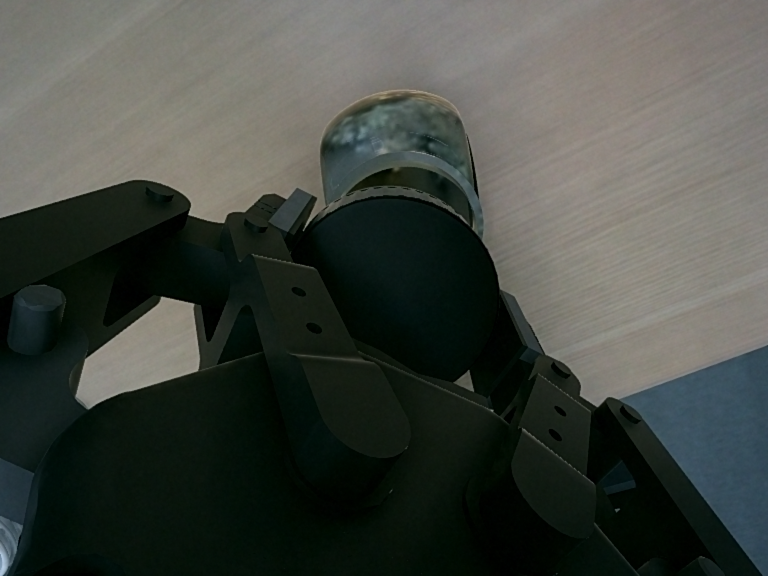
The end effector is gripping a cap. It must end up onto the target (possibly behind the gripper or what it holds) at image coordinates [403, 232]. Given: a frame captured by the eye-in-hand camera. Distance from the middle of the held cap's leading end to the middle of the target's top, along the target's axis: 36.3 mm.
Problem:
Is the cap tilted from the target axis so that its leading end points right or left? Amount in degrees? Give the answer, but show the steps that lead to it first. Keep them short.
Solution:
Leading end at [387, 285]
10 mm back along its center line: [389, 296]
If it were straight, that would be at [387, 301]
The difference has a component of 1.7 px right
At about 3.28 px/mm, that's 1.7 / 3.28 = 0.5 mm
Its rear end leans asin(0.5 / 10) = 3° that way, so its leading end points left
Final answer: Left, 3°

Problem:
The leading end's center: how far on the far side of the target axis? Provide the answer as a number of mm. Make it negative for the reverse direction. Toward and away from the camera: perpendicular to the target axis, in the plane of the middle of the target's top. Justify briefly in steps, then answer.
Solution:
Leading end at [387, 285], target at [403, 232]
Gap along the axis ≈ 36.3 mm
Pushed straight on, it lands at [387, 243]
Its miss has a component of 9.4 px away from the camera
Scale that way ≈ 2.37 px/mm
Offset = 9.4 / 2.37 = 4.0 mm
Final answer: 4.0

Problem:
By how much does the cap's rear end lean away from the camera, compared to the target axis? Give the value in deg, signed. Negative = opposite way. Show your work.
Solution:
If it were straight, the cap would be seen about 28° from end-on
It's seen about 19° from end-on
Its rear end leans 28 - 19 = 9° towards the camera, so its leading end points away from the camera
Final answer: -9

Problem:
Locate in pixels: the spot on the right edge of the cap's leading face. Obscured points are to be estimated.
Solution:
[485, 279]

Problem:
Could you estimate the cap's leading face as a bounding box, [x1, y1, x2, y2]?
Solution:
[288, 186, 485, 372]

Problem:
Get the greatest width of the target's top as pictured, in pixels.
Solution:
160 px

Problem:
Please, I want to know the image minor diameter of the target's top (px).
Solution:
150 px

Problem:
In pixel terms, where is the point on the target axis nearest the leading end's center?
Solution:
[407, 273]

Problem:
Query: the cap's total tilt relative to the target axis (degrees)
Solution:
10°
